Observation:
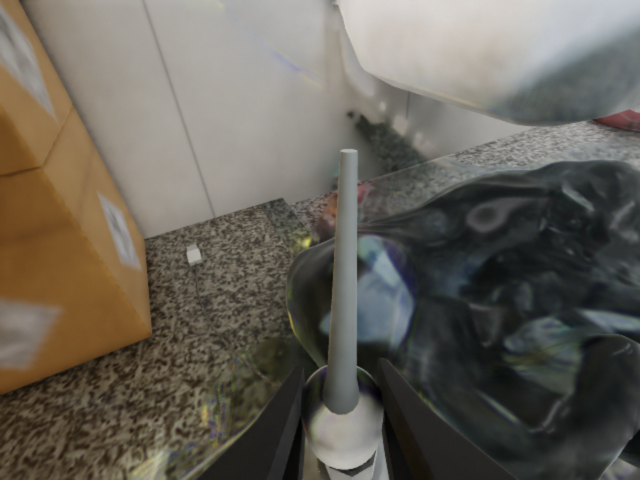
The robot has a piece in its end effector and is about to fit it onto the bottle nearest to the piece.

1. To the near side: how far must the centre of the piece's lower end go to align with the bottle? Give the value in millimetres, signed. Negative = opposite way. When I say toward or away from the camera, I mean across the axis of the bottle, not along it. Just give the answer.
2.5
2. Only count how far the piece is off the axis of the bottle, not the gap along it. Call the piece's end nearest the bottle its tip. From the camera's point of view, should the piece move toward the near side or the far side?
Toward the near side.
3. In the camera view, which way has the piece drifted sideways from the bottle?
To the left
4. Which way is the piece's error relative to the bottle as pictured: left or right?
Left
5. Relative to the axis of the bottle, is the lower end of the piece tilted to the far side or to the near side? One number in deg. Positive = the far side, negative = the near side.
3.0
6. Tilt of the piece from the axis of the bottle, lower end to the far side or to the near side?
Far side
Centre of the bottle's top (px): (348, 441)
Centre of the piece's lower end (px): (342, 424)
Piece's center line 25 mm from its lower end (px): (340, 392)
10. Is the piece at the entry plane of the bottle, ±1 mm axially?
No
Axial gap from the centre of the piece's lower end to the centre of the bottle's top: 7.6 mm
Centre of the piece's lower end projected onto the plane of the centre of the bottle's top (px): (343, 434)
